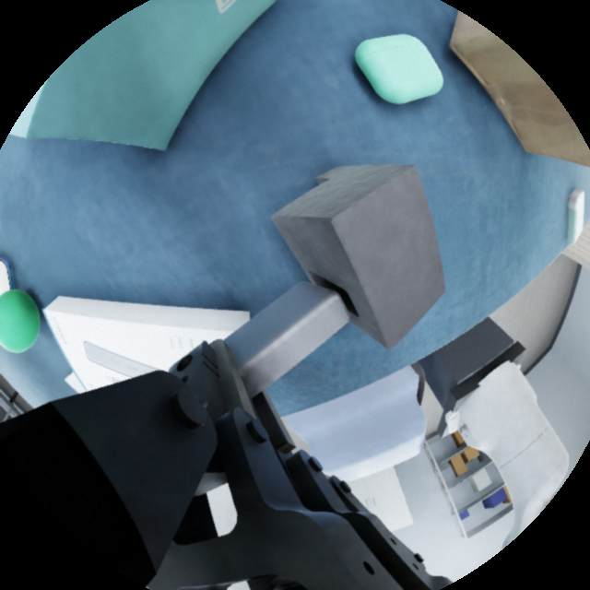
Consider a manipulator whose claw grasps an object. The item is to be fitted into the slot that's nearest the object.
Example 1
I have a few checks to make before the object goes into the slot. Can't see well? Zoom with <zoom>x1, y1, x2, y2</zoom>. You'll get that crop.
<zoom>190, 230, 400, 440</zoom>
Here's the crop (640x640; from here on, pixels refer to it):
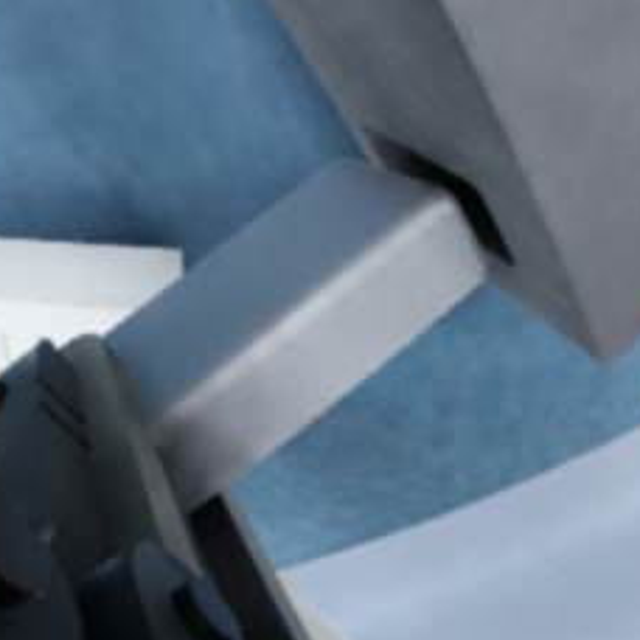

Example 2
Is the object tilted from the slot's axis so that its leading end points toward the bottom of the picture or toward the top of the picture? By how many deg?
0°

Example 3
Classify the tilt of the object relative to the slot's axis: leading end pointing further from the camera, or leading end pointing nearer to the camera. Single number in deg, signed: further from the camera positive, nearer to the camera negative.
5

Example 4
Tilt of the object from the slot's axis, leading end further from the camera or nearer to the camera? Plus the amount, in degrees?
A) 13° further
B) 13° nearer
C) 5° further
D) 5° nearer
C

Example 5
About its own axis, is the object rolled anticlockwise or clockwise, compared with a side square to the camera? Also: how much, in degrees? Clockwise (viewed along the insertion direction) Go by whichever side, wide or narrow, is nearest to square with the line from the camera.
clockwise, 27°

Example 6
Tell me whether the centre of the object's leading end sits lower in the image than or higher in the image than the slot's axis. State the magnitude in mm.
0 mm

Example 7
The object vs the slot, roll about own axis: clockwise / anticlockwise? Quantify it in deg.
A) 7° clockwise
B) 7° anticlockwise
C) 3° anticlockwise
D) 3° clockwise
B

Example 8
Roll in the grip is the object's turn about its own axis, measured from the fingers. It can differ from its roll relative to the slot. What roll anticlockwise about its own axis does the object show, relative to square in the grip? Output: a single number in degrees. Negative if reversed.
7

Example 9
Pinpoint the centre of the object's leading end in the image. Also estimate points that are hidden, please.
[414, 204]

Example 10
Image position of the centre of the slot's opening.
[431, 188]

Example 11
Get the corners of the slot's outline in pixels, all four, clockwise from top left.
[357, 120], [477, 186], [519, 271], [399, 190]

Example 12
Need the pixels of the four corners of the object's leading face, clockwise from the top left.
[344, 149], [454, 183], [500, 271], [385, 218]

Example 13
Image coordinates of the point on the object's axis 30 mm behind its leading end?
[216, 358]

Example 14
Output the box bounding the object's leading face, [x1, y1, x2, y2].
[344, 149, 500, 271]

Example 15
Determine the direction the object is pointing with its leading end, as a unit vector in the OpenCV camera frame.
[0.78, -0.59, 0.20]

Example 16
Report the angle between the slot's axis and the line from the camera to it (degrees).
76°

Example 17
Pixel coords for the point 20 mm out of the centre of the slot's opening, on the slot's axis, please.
[303, 290]

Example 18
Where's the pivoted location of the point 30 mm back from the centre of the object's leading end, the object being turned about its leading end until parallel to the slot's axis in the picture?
[218, 357]

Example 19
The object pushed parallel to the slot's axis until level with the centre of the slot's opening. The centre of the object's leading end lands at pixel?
[432, 189]
